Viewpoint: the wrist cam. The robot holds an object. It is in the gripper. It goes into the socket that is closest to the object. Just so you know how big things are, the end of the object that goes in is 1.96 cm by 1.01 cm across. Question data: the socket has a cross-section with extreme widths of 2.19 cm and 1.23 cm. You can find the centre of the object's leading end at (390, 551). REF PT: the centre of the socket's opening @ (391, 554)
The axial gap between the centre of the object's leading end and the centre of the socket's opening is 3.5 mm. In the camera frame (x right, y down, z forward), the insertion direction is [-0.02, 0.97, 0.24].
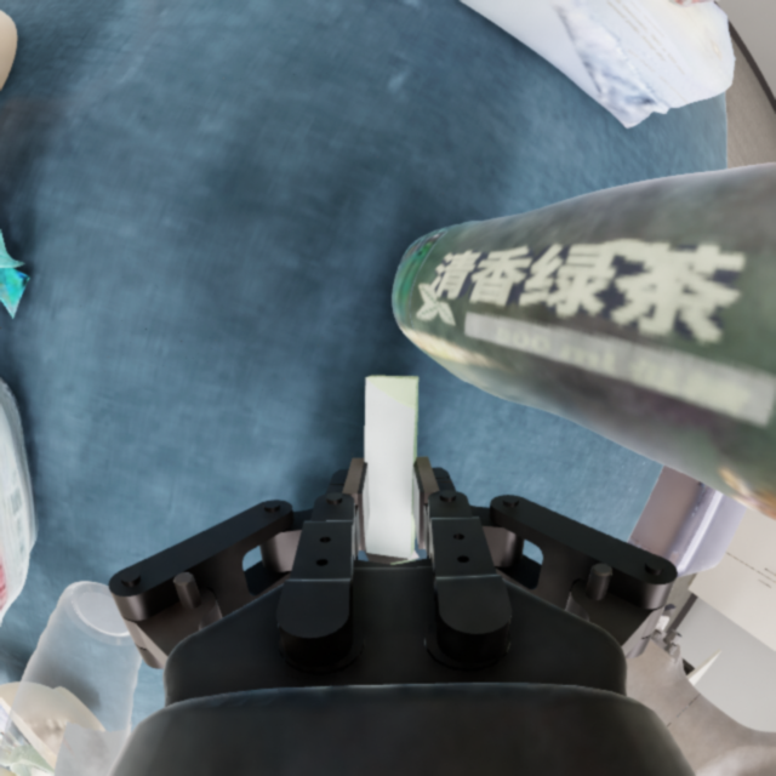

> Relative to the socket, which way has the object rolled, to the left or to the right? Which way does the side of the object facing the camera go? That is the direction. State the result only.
left
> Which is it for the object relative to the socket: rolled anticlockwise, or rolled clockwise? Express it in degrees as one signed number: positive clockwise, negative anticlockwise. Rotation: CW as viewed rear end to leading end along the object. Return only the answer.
32
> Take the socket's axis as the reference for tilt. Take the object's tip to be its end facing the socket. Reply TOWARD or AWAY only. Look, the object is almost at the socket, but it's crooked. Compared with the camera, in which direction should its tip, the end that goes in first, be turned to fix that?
AWAY
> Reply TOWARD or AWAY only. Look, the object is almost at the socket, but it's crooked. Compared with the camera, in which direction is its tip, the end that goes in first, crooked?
TOWARD
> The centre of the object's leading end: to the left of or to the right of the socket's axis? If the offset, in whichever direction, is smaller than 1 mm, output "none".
none
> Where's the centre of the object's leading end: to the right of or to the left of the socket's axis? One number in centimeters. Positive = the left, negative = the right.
0.0
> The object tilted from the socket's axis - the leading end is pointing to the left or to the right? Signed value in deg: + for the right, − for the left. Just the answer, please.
0
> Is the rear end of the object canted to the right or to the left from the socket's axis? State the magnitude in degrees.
0°
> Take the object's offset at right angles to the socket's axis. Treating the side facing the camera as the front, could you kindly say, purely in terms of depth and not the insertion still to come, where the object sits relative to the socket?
In front of it
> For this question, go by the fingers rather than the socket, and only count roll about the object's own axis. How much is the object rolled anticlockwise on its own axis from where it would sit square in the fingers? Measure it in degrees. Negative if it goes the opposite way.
-15
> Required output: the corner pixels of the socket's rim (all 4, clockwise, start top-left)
(363, 549), (409, 542), (419, 557), (370, 566)
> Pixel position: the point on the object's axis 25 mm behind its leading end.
(391, 499)
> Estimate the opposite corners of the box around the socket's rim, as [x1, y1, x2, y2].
[363, 542, 419, 566]
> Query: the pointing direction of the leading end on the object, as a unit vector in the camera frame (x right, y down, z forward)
[-0.01, 0.99, 0.12]
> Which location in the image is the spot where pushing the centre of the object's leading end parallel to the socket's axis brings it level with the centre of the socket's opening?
(390, 557)
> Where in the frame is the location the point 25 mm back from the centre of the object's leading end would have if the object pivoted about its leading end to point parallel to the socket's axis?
(392, 502)
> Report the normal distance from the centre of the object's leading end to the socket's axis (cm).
0.2
